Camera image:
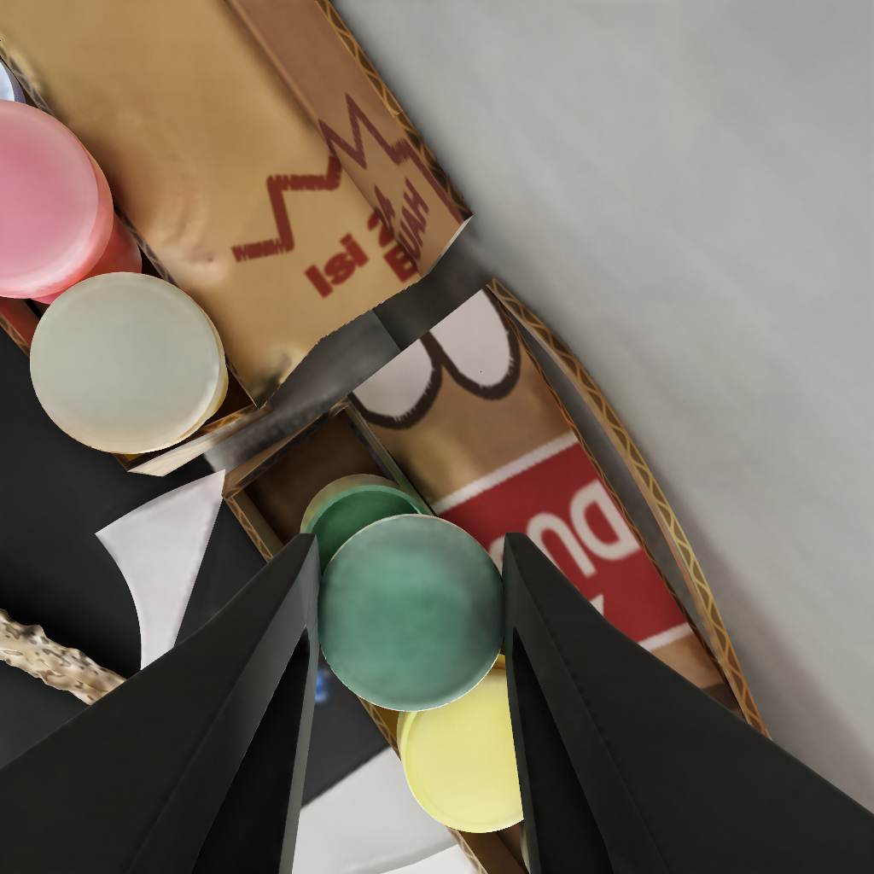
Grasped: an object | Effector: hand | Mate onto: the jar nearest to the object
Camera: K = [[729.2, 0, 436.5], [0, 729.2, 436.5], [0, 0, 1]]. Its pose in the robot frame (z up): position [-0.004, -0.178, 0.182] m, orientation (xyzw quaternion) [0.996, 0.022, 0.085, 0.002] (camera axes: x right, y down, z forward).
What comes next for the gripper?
Tilt the object's tail end 8° right and 5° toward the bottom of the picture, pivoting on its leading end. Shift the object 6.1 mm left and 7.1 mm toward the top of the picture. Then guide it straight on.
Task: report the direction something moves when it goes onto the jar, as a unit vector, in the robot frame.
[0.00, 0.00, -1.00]
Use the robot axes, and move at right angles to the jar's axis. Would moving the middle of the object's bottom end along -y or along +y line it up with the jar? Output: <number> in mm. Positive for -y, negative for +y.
-6.8
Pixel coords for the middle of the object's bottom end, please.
[412, 604]
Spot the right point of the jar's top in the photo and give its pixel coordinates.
[441, 553]
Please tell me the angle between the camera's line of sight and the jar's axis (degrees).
11
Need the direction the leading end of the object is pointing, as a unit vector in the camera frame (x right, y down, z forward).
[-0.03, 0.07, 1.00]
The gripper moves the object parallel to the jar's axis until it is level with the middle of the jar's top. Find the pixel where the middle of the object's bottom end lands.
[405, 593]
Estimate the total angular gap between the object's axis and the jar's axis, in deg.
9
